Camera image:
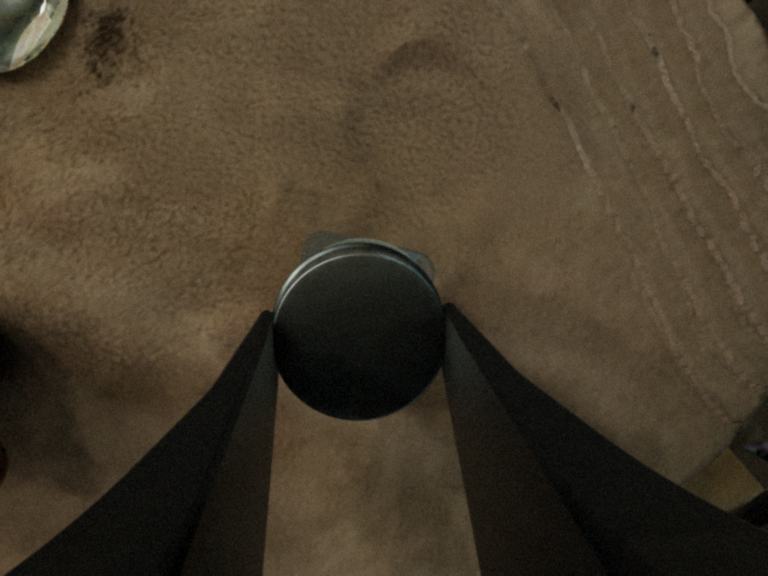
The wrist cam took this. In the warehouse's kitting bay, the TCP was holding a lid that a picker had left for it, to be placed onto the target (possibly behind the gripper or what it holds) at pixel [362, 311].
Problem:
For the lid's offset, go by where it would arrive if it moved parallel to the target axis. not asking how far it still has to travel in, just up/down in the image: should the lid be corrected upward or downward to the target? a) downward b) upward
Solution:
b

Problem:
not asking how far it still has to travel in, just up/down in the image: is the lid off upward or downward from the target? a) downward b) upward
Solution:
a

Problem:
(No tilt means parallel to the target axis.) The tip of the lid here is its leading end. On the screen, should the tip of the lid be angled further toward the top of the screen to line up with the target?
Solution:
No

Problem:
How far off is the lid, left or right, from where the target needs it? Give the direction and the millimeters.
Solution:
1.1 mm left

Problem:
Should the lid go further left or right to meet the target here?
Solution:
right

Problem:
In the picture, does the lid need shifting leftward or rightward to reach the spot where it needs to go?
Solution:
It needs shifting rightward.
